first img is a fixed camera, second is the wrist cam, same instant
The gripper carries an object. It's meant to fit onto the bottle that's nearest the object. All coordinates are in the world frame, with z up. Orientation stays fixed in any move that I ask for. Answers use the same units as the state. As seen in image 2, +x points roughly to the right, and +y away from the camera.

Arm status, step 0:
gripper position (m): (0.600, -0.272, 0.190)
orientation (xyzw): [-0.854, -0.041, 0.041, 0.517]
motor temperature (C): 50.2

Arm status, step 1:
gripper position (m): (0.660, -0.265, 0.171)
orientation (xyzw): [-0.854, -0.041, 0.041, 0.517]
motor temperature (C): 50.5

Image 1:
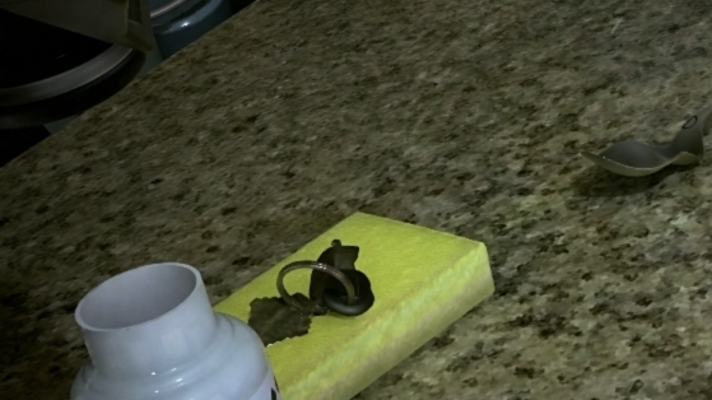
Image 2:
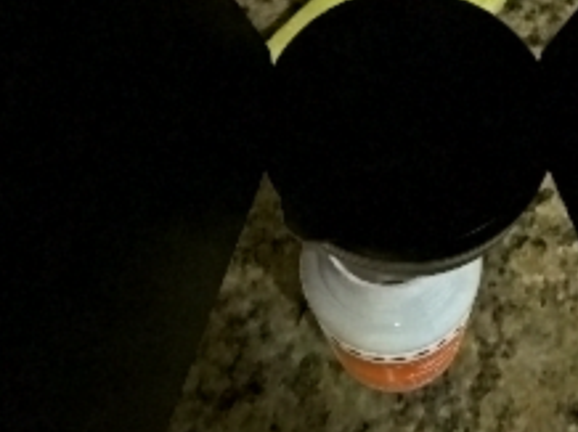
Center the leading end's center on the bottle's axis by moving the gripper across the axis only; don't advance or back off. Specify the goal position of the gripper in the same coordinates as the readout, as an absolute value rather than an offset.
(0.654, -0.255, 0.171)

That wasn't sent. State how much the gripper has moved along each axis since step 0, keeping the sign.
(0.060, 0.007, -0.019)

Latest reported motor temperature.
50.5 C
